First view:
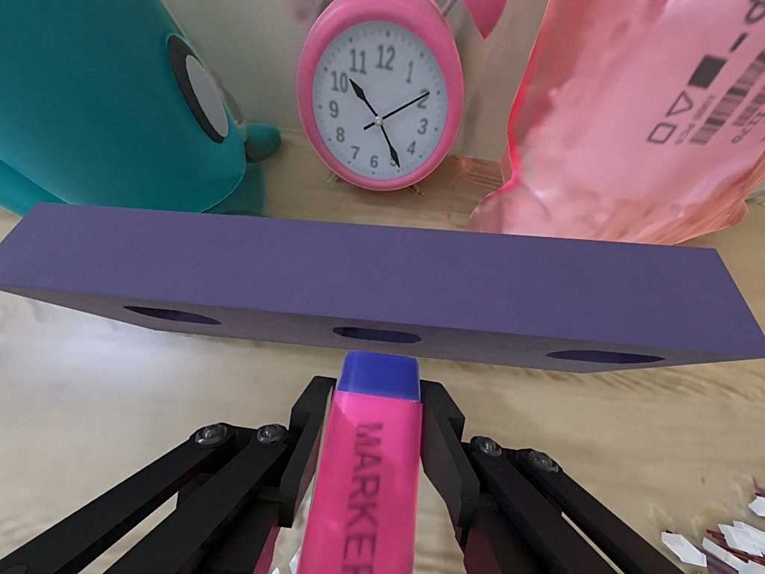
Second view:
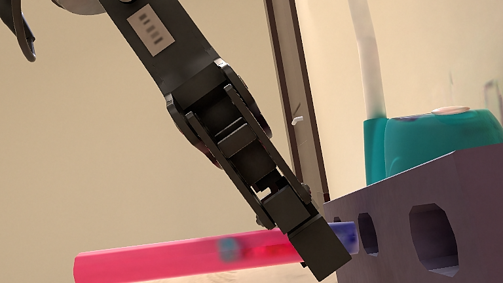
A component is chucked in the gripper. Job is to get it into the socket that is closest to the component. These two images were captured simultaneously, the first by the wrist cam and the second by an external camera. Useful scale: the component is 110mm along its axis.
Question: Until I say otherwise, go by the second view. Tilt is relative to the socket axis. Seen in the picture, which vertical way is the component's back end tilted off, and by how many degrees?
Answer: Up, 4°
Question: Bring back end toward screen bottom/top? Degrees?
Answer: Toward screen bottom, 4°
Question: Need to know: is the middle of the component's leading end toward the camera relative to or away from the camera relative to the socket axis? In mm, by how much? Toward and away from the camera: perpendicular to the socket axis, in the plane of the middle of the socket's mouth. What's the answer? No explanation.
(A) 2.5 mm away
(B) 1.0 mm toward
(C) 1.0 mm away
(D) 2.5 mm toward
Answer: D
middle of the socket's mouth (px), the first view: [376, 335]
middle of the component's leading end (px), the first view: [382, 357]
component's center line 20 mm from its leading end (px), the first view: [374, 431]
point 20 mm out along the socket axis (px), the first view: [369, 403]
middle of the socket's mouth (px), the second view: [367, 234]
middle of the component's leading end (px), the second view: [352, 237]
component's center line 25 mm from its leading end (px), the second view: [291, 242]
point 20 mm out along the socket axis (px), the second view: [319, 241]
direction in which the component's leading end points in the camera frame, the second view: [0.99, -0.10, -0.02]
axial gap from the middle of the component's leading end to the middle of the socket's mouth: 6.7 mm
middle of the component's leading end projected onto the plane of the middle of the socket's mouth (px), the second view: [368, 234]
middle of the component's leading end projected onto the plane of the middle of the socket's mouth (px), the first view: [384, 336]
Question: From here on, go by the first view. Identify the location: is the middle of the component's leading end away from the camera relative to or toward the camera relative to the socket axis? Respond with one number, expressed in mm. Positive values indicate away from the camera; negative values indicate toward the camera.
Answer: 0.0
